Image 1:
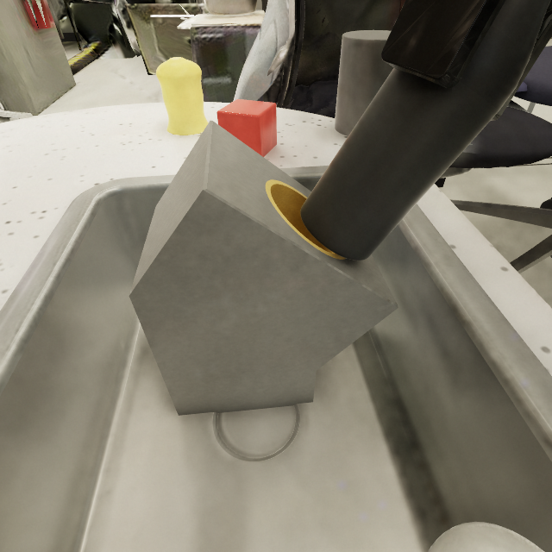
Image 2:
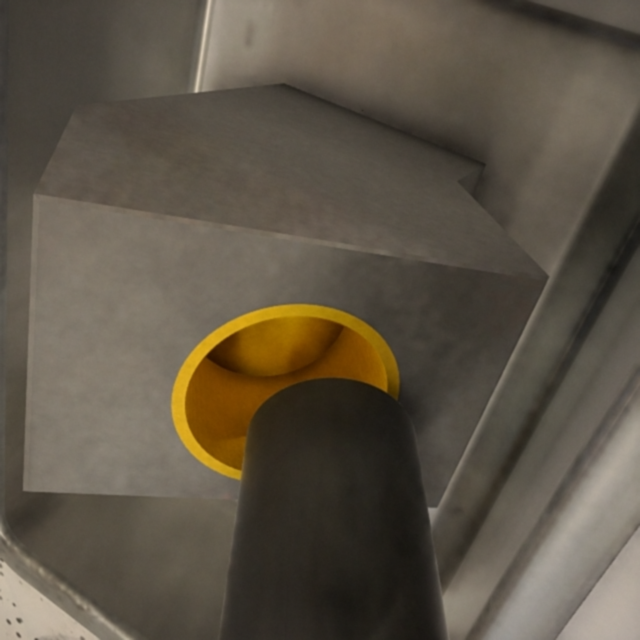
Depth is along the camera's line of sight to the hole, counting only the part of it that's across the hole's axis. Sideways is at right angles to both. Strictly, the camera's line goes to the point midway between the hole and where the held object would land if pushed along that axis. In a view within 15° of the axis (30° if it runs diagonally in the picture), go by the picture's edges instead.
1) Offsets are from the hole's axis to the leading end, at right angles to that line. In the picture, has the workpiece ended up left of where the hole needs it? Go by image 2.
No
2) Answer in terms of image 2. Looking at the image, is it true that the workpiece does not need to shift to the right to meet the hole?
Yes
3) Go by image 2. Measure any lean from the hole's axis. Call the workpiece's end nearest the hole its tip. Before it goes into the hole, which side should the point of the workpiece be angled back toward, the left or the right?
It should be angled back toward the left.
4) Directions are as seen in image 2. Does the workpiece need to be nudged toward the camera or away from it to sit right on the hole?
Toward it
